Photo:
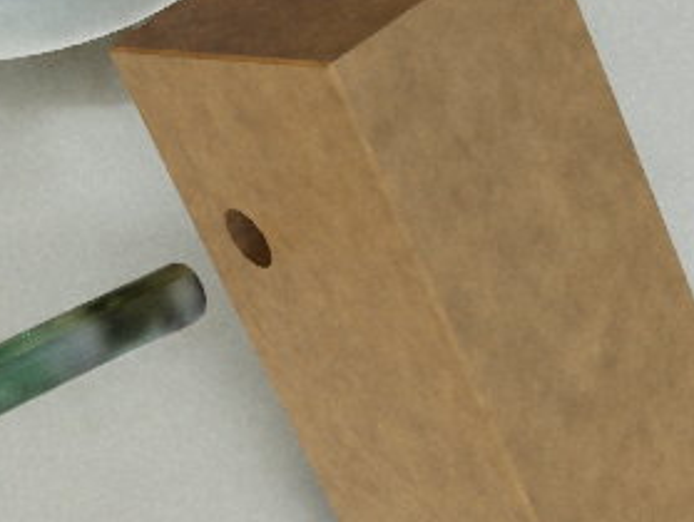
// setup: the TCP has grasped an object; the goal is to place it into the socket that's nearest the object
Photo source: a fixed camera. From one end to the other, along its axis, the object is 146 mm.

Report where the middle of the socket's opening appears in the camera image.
[248, 238]

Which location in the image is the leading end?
[192, 288]

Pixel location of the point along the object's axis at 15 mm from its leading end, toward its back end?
[99, 332]

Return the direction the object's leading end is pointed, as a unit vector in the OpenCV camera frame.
[0.75, -0.37, 0.55]

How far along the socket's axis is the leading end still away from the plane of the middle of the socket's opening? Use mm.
10 mm

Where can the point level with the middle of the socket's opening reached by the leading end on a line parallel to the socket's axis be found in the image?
[248, 247]

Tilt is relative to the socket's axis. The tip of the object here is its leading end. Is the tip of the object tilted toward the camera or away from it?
away

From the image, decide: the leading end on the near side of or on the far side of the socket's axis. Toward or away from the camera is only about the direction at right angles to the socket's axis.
far side

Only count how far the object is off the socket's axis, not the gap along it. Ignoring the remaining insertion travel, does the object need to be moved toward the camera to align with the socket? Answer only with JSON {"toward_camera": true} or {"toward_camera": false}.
{"toward_camera": true}

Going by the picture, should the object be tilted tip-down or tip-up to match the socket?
tip-up

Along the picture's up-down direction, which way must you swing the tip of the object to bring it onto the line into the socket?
Upward
